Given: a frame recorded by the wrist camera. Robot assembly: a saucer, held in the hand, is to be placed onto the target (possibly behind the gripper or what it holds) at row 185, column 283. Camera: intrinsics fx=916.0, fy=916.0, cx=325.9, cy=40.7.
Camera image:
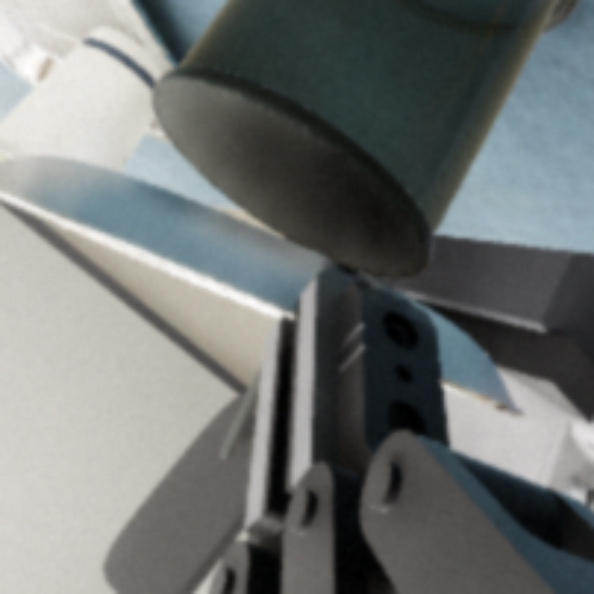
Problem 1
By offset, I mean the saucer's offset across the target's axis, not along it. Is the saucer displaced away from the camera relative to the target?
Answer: No

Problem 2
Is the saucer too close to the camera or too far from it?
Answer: Too close

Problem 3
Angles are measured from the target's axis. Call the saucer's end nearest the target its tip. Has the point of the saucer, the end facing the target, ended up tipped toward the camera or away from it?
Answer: Toward the camera

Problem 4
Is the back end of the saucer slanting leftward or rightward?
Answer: It slants rightward.

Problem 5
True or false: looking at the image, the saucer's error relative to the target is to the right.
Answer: True

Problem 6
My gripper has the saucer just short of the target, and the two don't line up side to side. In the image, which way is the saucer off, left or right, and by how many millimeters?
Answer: Right, 3 mm
